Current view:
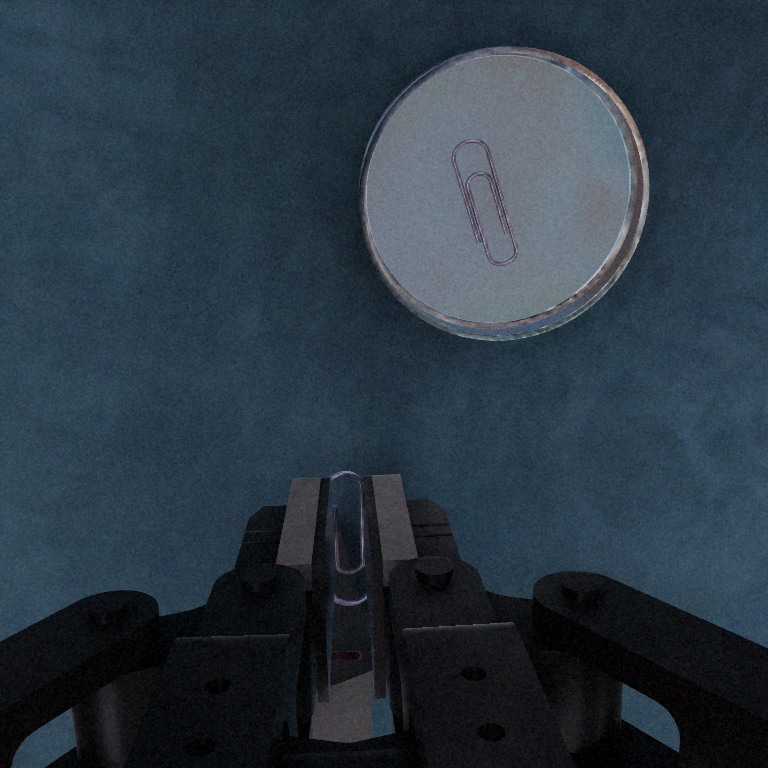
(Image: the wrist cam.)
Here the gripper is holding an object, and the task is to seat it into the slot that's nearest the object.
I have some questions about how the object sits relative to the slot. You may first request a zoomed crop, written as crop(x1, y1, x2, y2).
crop(220, 450, 510, 740)
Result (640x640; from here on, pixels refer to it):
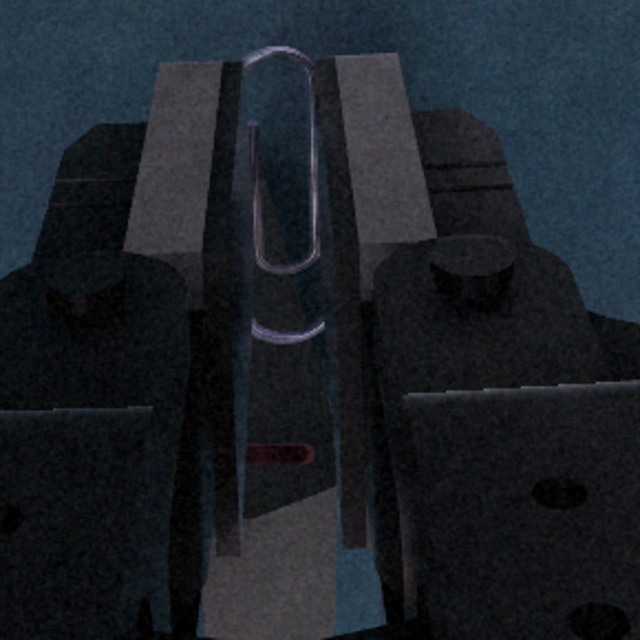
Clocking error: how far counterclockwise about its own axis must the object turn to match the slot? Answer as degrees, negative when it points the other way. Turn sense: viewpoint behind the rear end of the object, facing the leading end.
-8.8
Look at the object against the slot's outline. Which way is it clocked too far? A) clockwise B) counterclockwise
B
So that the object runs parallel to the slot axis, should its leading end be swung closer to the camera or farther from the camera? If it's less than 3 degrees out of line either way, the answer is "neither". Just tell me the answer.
neither
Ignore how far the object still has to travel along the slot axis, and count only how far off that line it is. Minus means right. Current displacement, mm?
-3.3 mm
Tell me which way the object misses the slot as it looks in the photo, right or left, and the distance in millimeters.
Right, 3.3 millimeters
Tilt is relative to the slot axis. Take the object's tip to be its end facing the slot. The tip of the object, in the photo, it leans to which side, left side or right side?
right
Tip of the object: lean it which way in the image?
Left
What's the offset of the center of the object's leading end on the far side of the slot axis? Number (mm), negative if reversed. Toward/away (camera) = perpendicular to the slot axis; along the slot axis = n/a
0.7
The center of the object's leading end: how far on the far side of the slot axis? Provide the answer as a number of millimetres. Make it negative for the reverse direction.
0.7
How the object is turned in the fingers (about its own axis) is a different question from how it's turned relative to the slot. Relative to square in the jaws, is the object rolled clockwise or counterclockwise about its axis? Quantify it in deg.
8.2 degrees counterclockwise
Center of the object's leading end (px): (291, 342)
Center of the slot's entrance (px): (251, 453)
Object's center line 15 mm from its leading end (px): (284, 191)
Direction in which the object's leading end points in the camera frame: [0.02, 0.93, 0.37]
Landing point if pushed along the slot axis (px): (289, 448)
